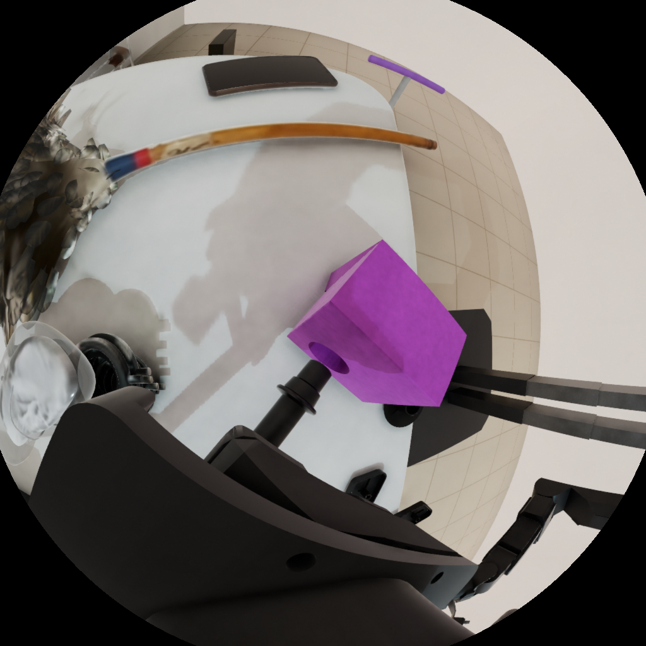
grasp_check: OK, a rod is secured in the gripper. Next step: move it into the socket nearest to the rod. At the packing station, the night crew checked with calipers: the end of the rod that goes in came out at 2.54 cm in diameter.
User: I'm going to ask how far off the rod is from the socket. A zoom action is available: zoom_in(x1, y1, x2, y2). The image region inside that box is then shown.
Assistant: zoom_in(240, 270, 400, 430)
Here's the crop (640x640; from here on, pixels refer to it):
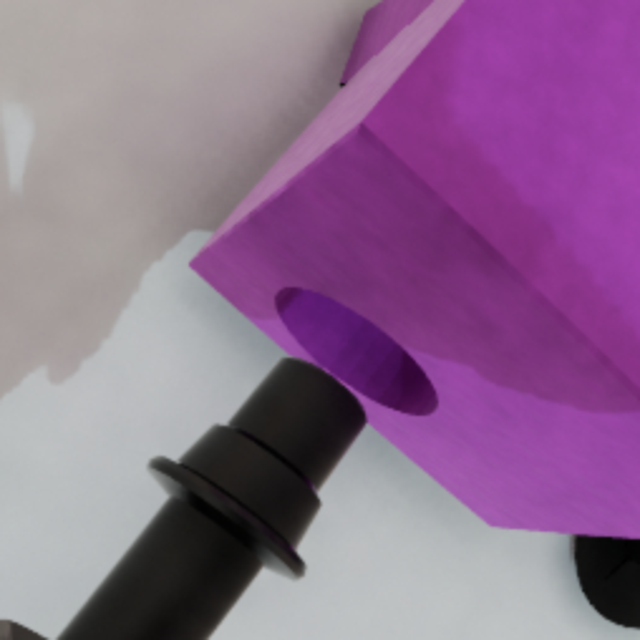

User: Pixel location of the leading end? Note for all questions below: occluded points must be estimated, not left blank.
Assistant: (324, 388)

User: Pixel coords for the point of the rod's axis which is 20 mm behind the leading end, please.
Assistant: (237, 503)

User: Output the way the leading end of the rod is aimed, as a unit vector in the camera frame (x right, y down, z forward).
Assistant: [0.57, -0.70, 0.42]

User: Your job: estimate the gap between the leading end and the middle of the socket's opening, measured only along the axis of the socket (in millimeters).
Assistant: 13

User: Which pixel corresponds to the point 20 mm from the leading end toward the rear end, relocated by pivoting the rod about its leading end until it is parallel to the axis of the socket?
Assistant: (237, 503)

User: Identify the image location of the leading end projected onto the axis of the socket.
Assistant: (308, 415)

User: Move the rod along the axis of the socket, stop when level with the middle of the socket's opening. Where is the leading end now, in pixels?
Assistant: (375, 321)

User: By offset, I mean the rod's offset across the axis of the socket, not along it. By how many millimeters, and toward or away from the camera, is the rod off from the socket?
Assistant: 17 mm toward the camera.

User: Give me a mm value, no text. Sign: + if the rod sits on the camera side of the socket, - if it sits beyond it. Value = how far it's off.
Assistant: 17
